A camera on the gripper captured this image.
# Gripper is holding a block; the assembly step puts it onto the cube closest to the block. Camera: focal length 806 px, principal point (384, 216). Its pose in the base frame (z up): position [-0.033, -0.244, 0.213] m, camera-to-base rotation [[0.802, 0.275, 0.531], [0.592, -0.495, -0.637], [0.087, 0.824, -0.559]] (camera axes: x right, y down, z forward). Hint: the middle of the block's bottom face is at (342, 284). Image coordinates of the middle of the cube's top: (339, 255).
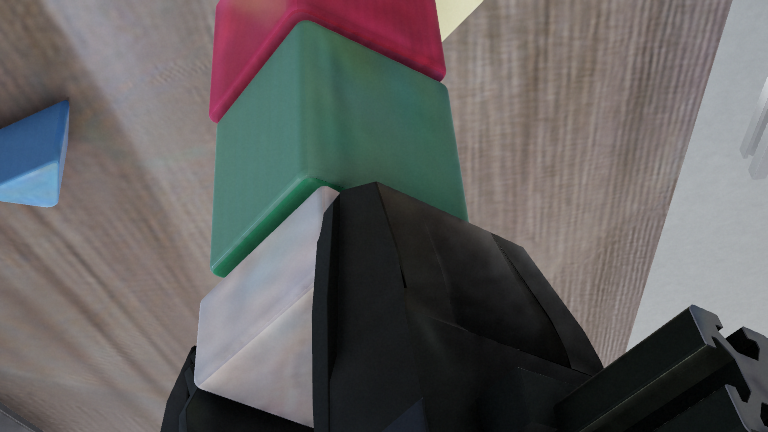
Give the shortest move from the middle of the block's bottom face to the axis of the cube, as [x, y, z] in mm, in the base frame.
[-0.1, -0.1, 0.0]

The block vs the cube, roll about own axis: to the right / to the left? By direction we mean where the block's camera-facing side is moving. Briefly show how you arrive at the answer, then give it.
Across its leading end, its midline runs from (255, 242) to (418, 320)
Matched to the cube, that would run from (249, 249) to (424, 314)
So it's rolled about 6° to the right
Answer: Right

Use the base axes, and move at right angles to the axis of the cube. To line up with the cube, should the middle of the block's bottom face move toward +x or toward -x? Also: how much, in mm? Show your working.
Move to the right ≈ -0.2 mm, along [0.81, 0.59, 0.00]
Move further from the camera ≈ 0.0 mm, along [0.59, -0.81, 0.00]
x: -0.2 × 0.81 + 0.0 × 0.59 = -0.2 mm
Answer: 0.2 mm -x

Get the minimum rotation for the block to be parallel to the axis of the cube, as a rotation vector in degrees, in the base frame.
[9, 6, 0]

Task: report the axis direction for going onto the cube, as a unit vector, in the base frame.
[0.00, 0.00, -1.00]

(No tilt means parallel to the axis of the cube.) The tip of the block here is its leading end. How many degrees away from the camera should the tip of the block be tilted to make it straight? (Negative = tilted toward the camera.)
-11°

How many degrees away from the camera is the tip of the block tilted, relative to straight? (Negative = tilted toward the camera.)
11°

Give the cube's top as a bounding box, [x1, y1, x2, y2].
[203, 172, 479, 317]

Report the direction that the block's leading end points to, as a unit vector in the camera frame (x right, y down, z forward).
[-0.09, -0.71, 0.70]

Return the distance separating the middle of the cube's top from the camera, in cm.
12.1 cm

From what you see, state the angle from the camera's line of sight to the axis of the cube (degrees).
59

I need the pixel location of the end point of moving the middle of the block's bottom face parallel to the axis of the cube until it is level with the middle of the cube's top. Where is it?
(340, 255)

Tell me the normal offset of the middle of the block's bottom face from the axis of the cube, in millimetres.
0.2
